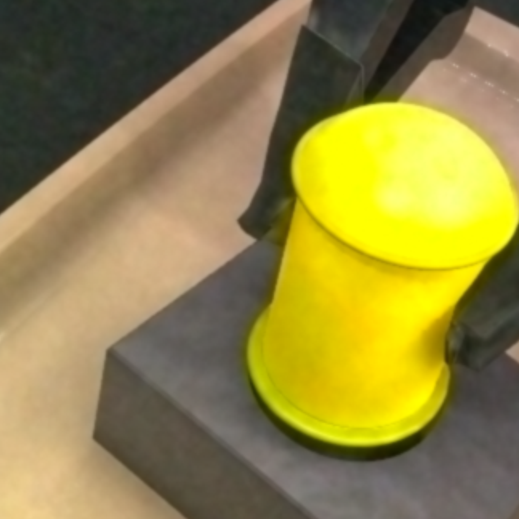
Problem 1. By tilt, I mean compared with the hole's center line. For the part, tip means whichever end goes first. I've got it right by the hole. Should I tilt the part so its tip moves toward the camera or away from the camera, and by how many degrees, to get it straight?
Tip away from the camera, 3°
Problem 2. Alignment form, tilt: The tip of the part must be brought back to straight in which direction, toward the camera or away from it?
The tip must be brought back 3° away from the camera.
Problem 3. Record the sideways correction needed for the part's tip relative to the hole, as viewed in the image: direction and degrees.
Left, 4°
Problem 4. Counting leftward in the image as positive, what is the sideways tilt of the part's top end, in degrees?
4°
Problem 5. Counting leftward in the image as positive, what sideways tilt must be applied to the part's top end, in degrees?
-4°
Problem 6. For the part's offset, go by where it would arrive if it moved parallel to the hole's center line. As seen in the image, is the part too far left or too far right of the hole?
Too far left
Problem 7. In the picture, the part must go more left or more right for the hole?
More right
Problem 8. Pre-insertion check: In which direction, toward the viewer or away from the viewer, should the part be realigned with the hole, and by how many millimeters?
Away from the viewer, 1.9 mm
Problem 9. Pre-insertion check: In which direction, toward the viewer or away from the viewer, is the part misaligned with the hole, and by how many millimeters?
Toward the viewer, 1.9 mm
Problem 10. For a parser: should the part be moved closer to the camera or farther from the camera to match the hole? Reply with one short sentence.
It should be moved farther from the camera.
